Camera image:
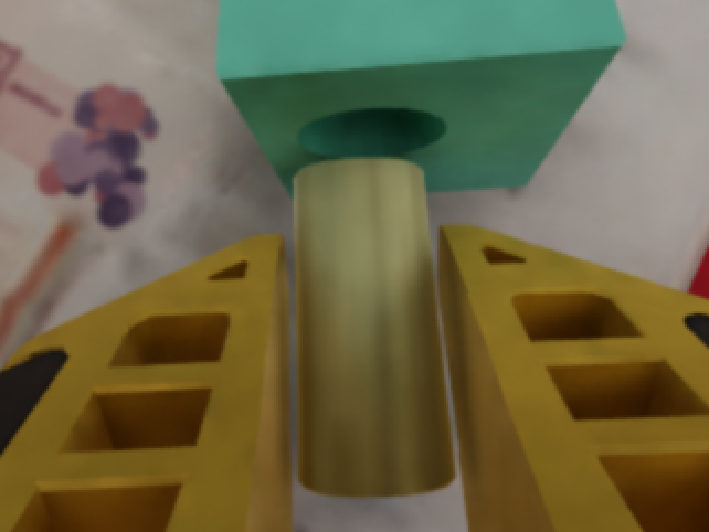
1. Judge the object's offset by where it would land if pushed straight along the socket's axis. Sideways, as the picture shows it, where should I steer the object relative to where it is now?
Further right
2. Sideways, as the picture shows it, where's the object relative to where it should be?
Too far left
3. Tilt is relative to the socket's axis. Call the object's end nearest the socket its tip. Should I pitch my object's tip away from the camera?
Yes.
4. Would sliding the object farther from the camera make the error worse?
Yes
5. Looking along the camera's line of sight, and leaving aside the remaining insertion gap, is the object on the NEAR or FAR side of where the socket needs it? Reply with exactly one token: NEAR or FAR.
FAR
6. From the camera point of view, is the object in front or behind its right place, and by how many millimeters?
Behind, 11.1 mm
